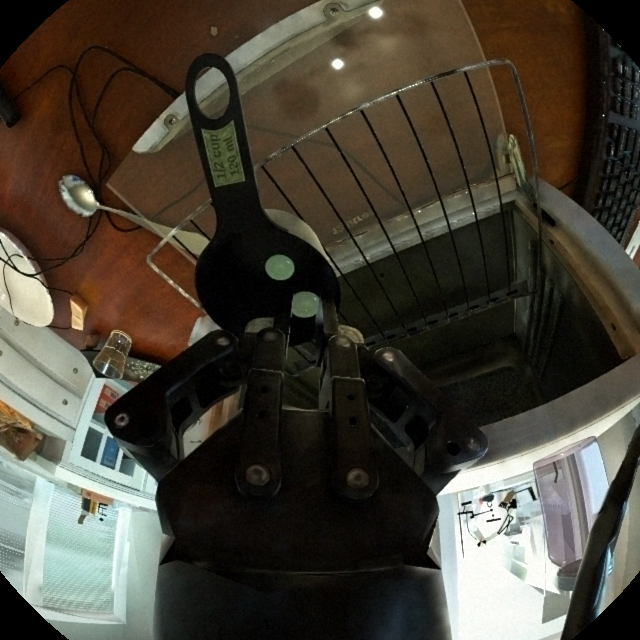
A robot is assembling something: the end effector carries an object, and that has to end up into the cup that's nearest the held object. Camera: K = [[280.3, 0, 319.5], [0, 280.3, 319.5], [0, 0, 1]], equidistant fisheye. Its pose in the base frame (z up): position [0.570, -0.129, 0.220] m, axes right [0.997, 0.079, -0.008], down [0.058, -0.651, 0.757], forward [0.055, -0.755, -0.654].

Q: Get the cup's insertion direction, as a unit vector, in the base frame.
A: [0.00, 0.00, -1.00]

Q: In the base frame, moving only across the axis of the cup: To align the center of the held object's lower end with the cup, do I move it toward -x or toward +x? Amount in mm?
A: -x, 21.3 mm

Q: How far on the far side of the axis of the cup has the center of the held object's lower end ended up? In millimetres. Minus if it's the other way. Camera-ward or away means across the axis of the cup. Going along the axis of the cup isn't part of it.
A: -4.9

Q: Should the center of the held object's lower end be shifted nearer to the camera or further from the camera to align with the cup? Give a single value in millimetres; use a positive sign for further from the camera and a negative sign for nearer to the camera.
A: 4.9

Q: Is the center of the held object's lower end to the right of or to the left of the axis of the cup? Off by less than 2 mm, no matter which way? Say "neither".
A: right

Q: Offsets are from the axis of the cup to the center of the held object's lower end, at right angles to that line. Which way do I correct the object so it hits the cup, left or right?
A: left

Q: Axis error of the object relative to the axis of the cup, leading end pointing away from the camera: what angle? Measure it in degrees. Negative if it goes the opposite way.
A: 1

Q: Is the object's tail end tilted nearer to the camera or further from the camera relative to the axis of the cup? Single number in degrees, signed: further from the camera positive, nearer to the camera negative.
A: -1

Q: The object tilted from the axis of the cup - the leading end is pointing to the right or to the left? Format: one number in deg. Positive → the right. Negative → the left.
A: 0

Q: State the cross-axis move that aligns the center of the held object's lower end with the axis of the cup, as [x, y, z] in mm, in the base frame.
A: [-21.3, -2.8, 0.0]

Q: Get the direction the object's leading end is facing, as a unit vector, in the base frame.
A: [0.00, -0.02, -1.00]

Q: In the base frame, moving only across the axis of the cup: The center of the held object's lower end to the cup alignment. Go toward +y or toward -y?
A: -y
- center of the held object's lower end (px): x=305, y=300
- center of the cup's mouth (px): x=267, y=299
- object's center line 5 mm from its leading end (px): x=304, y=307
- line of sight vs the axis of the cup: 46°
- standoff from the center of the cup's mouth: 1.8 mm
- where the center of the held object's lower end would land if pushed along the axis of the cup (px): x=305, y=298
